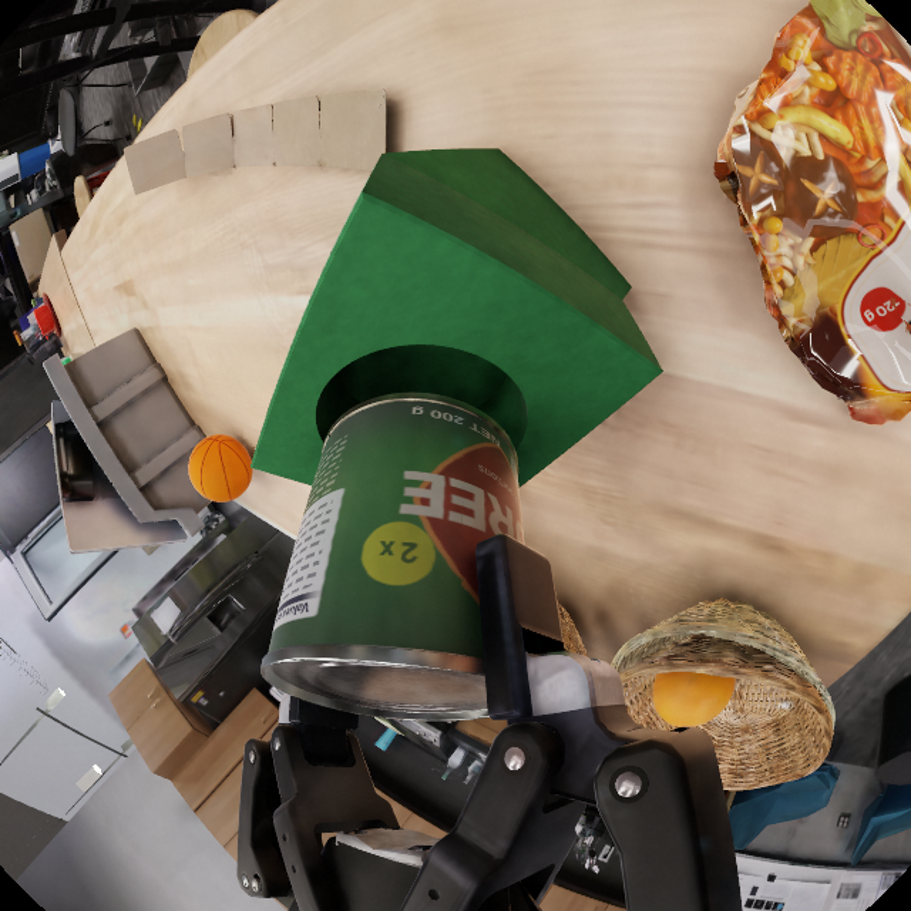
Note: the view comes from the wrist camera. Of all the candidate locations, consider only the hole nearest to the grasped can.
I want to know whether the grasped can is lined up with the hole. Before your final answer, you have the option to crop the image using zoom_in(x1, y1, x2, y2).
zoom_in(140, 200, 670, 730)
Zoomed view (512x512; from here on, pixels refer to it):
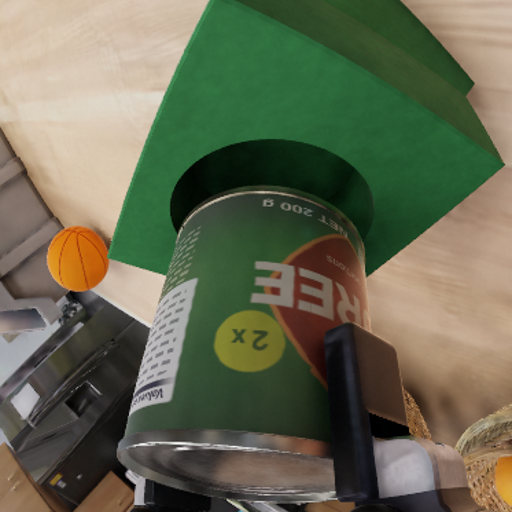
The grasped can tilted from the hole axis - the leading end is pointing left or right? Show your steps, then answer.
Leading end at [269, 260]
50 mm back along its center line: [257, 393]
If it were straight, that would be at [269, 401]
The difference has a component of 12.0 px left
At about 3.52 px/mm, that's 12.0 / 3.52 = 3.4 mm
Its rear end leans asin(3.4 / 50) = 4° that way, so its leading end points right
Answer: right
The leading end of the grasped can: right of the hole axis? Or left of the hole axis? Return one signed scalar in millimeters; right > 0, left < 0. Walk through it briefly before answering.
Leading end at [269, 260], hole at [272, 221]
Gap along the axis ≈ 7.8 mm
Pushed straight in, it lands at [269, 243]
Its miss has a component of 2.0 px left
Scale that way ≈ 2.85 px/mm
Offset = 2.0 / 2.85 = 0.7 mm
Answer: -0.7
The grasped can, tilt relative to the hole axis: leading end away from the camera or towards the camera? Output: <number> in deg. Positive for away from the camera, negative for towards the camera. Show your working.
If it were straight, the grasped can would be seen about 55° from end-on
It's seen about 48° from end-on
Its rear end leans 55 - 48 = 7° towards the camera, so its leading end points away from the camera
Answer: 7
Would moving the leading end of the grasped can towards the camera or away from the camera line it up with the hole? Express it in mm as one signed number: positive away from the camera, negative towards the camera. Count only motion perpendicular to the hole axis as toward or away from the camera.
-12.2
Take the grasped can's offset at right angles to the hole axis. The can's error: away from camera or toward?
Away from the camera.
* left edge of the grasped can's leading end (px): [177, 255]
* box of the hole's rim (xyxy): [169, 139, 373, 277]
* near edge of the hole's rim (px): [273, 139]
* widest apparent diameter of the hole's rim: 204 px
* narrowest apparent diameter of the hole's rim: 137 px
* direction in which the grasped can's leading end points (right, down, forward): [0.02, -0.71, 0.70]
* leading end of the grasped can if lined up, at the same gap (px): [271, 239]
